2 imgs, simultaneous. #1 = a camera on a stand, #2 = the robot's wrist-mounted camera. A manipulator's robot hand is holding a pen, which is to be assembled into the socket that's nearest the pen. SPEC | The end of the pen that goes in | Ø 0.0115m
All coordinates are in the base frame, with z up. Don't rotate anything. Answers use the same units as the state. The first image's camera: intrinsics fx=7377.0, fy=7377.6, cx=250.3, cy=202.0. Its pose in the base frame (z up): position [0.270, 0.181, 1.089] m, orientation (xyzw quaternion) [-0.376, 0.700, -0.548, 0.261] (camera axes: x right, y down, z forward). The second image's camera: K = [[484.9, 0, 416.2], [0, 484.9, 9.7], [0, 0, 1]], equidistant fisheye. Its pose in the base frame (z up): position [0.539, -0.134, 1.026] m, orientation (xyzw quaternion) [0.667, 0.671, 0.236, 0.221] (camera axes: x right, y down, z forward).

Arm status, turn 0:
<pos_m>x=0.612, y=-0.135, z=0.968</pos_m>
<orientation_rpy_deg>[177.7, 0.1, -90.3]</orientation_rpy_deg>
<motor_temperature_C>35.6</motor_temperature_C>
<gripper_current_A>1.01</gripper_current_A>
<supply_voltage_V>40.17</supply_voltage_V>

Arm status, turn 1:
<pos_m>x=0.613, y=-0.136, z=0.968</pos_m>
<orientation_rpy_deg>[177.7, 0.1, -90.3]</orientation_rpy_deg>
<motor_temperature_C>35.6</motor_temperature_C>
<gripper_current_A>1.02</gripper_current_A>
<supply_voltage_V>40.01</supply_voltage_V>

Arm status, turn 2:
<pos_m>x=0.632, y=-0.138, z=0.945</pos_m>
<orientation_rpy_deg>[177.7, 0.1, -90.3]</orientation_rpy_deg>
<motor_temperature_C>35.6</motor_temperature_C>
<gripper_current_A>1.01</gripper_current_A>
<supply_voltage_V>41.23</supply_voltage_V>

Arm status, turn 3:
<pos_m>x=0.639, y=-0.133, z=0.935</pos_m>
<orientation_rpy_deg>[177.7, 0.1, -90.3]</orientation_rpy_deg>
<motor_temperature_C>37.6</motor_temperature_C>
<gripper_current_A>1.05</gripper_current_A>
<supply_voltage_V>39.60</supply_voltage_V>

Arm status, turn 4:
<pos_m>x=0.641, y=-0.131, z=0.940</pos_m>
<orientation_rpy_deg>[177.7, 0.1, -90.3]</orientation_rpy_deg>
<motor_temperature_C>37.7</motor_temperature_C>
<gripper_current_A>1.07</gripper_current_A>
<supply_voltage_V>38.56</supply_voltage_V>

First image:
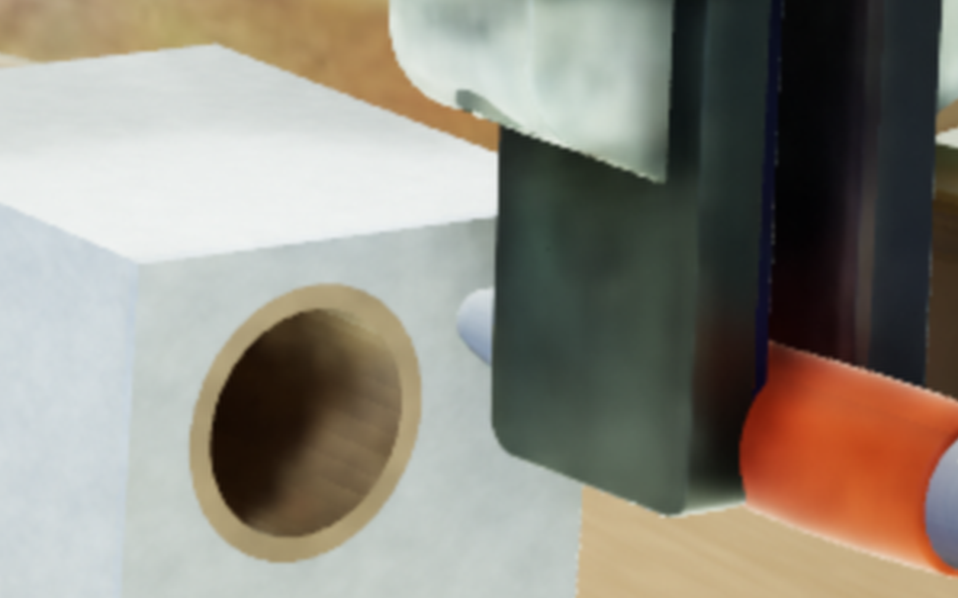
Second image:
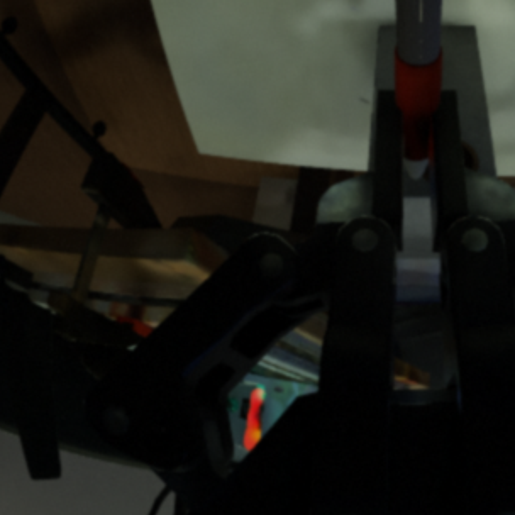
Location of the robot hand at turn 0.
x=0.612, y=-0.135, z=0.968

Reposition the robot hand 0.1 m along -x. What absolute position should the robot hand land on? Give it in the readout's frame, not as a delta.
x=0.541, y=-0.131, z=0.940

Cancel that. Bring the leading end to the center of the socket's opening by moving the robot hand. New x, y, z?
x=0.646, y=-0.120, z=0.932
